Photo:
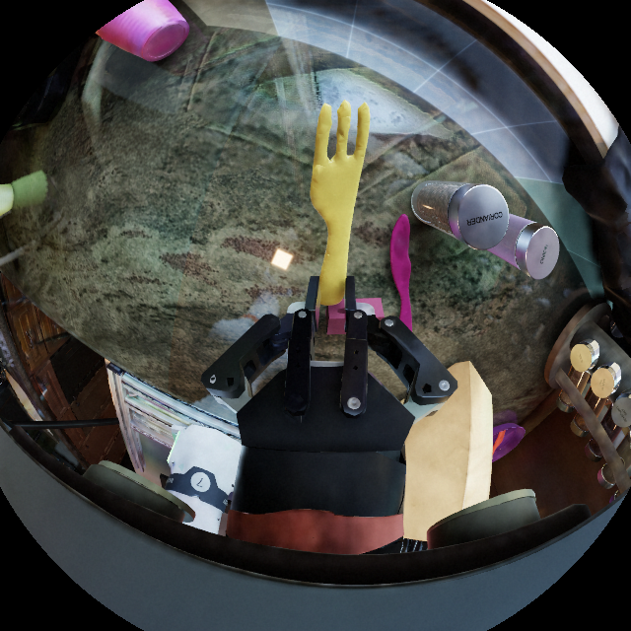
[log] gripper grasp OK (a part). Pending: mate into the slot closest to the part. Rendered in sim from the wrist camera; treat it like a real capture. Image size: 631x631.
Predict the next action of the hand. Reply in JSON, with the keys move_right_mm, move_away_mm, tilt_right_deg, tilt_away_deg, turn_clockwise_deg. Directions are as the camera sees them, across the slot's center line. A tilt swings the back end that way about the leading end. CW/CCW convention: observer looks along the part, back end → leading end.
{"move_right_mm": 19.2, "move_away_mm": 0.0, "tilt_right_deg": 0, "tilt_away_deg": 2, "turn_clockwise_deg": 0}
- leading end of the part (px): (329, 304)
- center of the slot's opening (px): (350, 310)
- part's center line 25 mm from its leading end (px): (330, 289)
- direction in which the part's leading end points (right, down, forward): [0.01, 0.42, 0.91]
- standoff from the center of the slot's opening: 3.4 mm
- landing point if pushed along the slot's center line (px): (329, 306)
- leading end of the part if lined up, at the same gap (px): (351, 308)
